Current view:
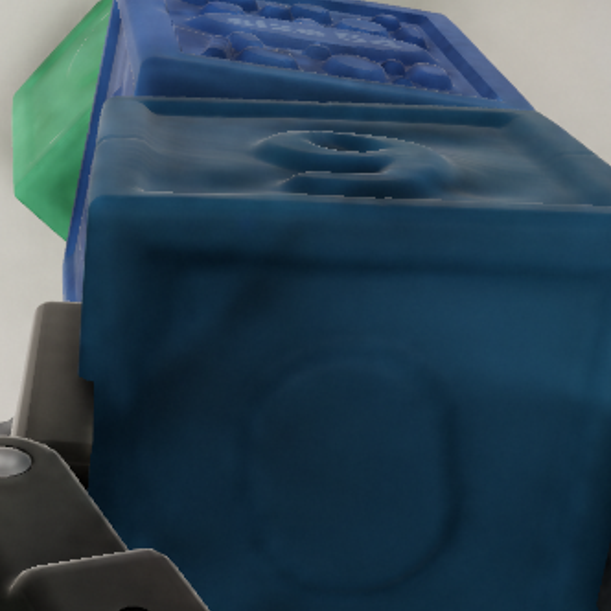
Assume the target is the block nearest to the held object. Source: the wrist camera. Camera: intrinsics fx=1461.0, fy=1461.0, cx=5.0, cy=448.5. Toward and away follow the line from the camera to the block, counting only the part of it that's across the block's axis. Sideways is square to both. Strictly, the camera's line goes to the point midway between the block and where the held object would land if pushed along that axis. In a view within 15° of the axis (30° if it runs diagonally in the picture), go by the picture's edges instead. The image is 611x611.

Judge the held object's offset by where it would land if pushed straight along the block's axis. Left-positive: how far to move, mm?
-1 mm
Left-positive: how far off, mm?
1 mm
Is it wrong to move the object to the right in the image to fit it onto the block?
No
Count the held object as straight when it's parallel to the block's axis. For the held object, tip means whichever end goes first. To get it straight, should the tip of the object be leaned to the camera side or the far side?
Lean it 8° to the camera side.
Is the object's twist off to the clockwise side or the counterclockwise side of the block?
counterclockwise
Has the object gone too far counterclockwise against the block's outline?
Yes
